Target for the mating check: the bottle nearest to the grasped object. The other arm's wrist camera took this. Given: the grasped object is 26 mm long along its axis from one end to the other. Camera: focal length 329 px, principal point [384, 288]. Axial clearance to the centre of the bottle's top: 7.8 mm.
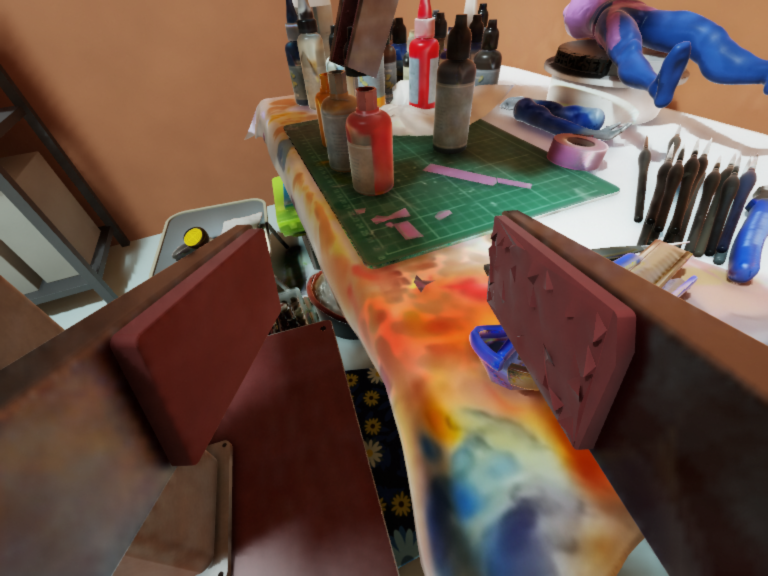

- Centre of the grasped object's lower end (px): [359, 74]
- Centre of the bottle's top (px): [365, 88]
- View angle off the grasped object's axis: 80 degrees
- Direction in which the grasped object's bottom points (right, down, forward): [0.05, 0.73, 0.68]
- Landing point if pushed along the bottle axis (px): [360, 86]
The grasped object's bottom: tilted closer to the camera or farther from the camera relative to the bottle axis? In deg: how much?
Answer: Closer, 2 degrees
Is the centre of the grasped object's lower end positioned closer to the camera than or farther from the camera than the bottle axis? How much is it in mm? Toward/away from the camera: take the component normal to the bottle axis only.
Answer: Unclear from this view: probably between 1.0 mm farther and 12.0 mm farther. A closer look or another angle would help.
